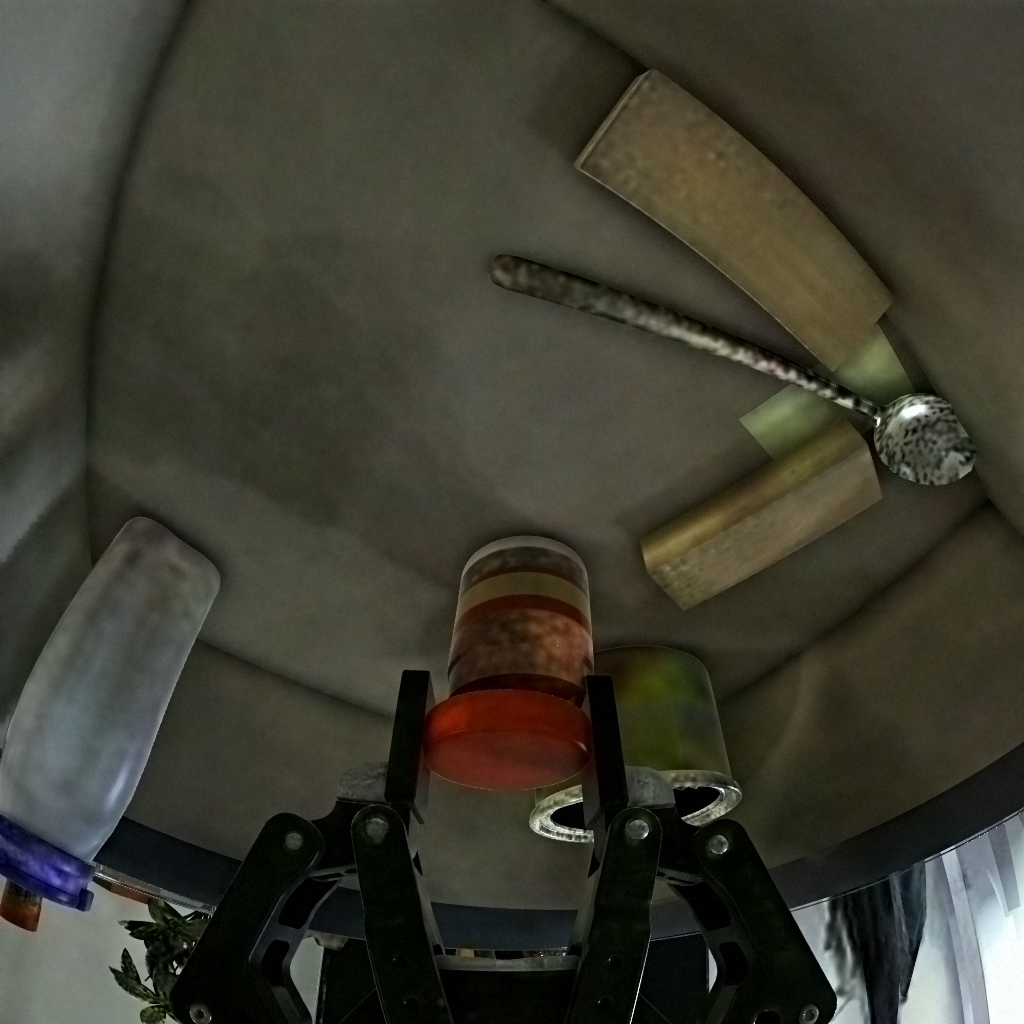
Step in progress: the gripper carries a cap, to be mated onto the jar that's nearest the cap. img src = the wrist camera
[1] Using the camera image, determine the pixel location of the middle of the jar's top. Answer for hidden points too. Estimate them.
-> [518, 710]

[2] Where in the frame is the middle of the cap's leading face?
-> [506, 729]

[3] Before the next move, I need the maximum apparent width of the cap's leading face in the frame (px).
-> 165

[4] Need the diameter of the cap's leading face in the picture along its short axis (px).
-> 72

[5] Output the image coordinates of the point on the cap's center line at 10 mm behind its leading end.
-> [506, 763]

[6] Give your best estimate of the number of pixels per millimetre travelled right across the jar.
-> 3.7

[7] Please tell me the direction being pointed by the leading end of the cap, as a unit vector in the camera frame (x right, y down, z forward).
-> [0.01, -0.63, 0.77]

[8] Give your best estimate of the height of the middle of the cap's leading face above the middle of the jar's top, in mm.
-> 7.2

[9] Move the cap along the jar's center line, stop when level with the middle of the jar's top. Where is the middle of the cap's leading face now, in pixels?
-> [507, 705]

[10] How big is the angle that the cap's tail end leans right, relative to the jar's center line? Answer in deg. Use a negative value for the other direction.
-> 0

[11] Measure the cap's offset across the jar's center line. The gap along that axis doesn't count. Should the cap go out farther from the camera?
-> Yes
